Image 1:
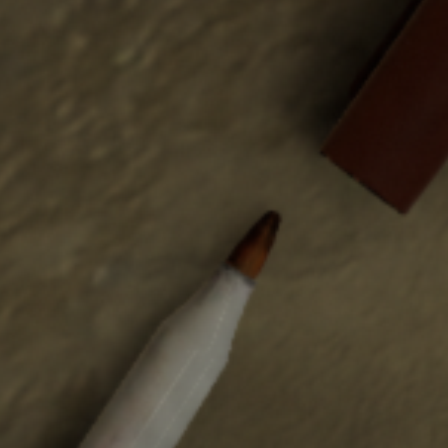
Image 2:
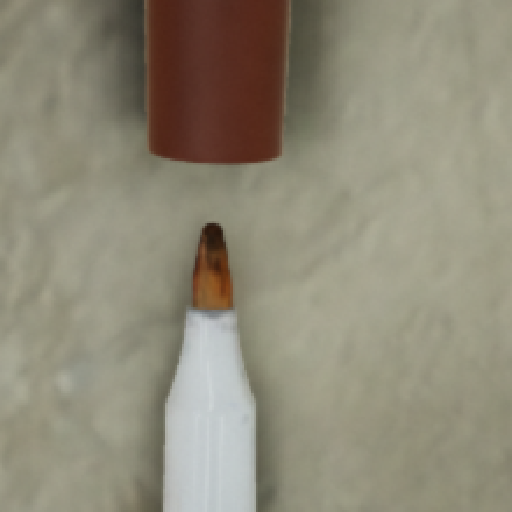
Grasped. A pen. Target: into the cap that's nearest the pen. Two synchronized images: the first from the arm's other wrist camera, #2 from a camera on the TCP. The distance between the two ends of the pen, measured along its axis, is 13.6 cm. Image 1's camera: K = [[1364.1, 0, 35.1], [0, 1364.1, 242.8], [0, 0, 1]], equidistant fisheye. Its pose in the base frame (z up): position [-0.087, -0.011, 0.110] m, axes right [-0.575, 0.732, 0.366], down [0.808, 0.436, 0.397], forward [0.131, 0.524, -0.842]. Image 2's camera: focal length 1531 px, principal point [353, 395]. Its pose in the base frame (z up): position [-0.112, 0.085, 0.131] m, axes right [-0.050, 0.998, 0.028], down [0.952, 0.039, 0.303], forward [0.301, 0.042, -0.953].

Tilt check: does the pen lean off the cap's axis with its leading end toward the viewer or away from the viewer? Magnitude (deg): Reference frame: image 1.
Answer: 4.1 deg away
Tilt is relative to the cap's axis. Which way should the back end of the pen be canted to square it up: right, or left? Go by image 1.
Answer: It should be canted left.
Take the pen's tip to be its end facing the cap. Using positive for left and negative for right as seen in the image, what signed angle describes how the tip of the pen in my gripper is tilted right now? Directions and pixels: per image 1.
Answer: 4.9°
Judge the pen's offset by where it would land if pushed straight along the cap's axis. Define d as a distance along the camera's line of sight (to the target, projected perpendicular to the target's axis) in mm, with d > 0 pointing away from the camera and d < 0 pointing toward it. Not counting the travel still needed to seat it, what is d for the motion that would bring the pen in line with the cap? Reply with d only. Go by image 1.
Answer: -5
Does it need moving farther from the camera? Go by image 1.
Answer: No.
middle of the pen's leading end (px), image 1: [276, 211]
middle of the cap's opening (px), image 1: [361, 183]
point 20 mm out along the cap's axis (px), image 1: [240, 344]
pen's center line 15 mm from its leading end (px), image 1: [198, 335]
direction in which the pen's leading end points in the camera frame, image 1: [0.53, -0.85, -0.07]
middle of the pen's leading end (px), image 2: [212, 223]
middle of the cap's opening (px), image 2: [215, 151]
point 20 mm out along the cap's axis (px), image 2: [210, 389]
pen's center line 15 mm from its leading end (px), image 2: [210, 393]
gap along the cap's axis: 7 mm
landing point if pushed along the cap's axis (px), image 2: [214, 136]
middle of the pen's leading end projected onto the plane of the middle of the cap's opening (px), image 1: [320, 153]
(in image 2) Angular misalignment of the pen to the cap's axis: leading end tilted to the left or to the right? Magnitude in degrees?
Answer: 0.7 deg left
